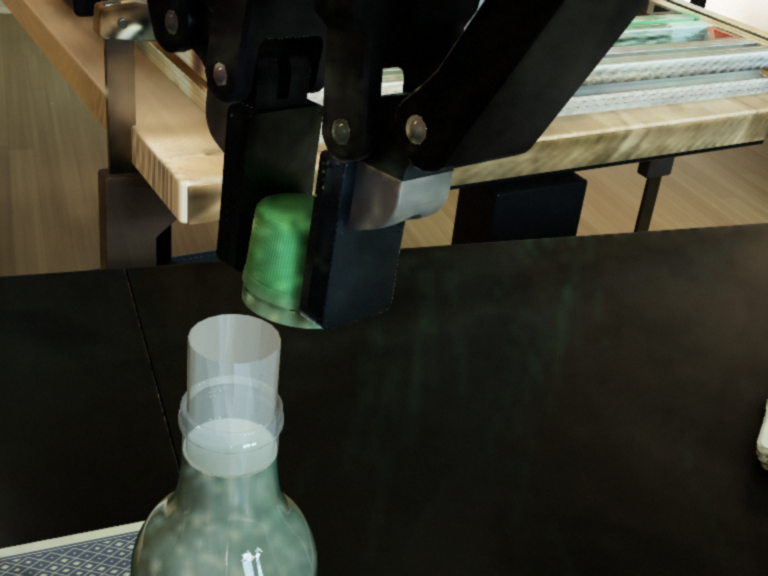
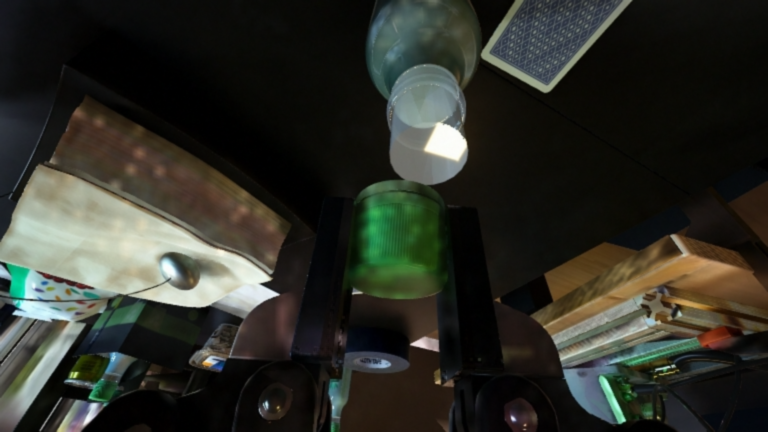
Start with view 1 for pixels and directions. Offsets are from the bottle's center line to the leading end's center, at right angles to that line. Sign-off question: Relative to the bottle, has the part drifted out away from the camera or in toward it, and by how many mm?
Out away from the camera, 2.6 mm

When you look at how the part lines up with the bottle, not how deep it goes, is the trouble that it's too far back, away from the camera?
Yes

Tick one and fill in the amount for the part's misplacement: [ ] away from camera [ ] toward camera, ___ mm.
Away from camera, 2.6 mm

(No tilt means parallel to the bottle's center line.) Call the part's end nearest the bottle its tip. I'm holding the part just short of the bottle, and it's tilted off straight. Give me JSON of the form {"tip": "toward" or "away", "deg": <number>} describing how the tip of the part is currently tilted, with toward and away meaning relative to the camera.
{"tip": "toward", "deg": 5}

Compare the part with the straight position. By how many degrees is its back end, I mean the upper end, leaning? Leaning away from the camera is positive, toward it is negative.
+5°

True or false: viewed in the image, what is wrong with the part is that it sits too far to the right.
True

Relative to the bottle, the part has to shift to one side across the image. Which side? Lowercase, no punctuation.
left

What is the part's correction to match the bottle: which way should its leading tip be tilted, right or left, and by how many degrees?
Right, 6 degrees

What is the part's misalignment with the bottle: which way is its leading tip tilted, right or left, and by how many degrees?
Left, 6 degrees

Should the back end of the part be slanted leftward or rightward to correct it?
It should be slanted leftward.
